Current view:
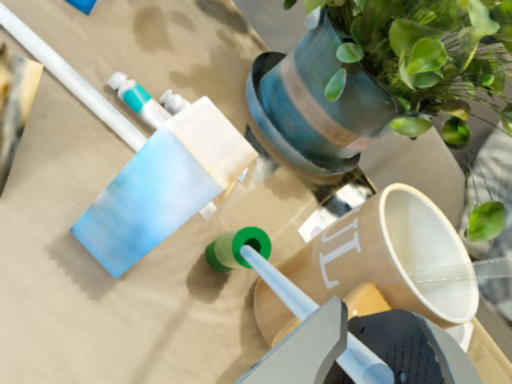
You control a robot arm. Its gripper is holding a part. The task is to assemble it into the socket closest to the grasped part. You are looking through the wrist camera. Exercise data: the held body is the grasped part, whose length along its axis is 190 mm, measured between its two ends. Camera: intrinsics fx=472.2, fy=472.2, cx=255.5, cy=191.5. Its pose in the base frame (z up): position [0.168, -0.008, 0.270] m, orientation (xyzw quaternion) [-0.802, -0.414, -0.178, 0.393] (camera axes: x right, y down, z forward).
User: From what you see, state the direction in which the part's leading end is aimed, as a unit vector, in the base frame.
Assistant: [-0.16, 0.68, -0.71]
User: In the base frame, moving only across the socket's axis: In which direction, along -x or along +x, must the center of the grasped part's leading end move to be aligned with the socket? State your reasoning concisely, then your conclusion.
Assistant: Move toward the bottom of the picture ≈ -2.2 mm, along [0.84, -0.41, -0.36]
Move to the far side ≈ 5.7 mm, along [0.53, 0.76, 0.37]
x: -2.2 × 0.84 + 5.7 × 0.53 = 1.2 mm
Answer: +x
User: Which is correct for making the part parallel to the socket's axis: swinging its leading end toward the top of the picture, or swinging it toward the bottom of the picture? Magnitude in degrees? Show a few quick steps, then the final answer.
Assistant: Leading end at [246, 251]
50 mm back along its center line: [261, 265]
If it were straight, that would be at [276, 249]
The difference has a component of 15.1 px toward the bottom of the picture
At about 1.98 px/mm, that's 15.1 / 1.98 = 7.6 mm
Its back end leans asin(7.6 / 50) = 9° that way, so its leading end points toward the top of the picture
Answer: down, 9°
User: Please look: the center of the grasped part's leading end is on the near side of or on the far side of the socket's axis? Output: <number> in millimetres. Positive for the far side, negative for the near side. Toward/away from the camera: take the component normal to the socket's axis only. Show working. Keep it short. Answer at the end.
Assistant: Leading end at [246, 251], socket at [252, 247]
Gap along the axis ≈ 4.8 mm
Pushed straight in, it lands at [243, 251]
Its miss has a component of 8.7 px to the near side
Scale that way ≈ 1.52 px/mm
Offset = 8.7 / 1.52 = 5.7 mm
Answer: -5.7
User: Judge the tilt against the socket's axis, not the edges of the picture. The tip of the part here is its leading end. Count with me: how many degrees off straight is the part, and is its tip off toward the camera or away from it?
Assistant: 10 degrees, away from the camera.
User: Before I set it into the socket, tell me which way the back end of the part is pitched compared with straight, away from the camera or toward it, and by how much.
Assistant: Toward the camera by 10°
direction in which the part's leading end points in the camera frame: [-0.17, -0.02, 0.98]
